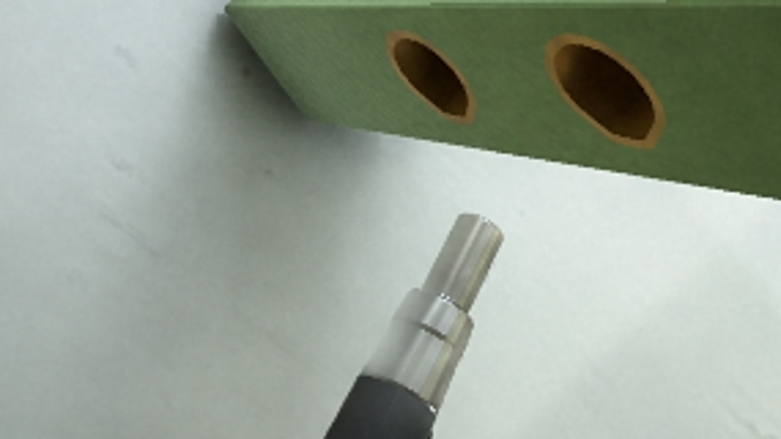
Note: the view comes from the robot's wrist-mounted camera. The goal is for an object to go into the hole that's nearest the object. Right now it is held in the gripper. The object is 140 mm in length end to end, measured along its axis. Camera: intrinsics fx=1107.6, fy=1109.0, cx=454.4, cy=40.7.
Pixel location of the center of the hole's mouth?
(604, 93)

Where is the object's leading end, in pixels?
(481, 225)

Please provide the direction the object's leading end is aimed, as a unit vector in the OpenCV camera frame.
[0.43, -0.77, 0.48]

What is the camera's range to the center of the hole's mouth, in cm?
14.2 cm

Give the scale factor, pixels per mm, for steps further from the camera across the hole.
3.8

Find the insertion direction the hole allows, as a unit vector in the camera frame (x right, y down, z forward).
[0.64, -0.64, 0.44]

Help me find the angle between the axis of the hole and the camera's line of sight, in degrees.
61°

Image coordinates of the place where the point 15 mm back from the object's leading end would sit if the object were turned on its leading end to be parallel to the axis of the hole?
(398, 319)

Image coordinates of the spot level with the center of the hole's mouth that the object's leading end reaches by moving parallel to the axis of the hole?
(596, 96)

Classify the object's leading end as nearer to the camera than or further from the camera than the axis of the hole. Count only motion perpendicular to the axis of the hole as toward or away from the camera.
Further

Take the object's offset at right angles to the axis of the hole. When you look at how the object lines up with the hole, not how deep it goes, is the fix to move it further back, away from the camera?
No

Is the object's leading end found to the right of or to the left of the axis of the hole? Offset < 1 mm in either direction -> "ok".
ok

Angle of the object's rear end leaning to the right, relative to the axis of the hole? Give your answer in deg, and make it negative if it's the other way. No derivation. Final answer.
14
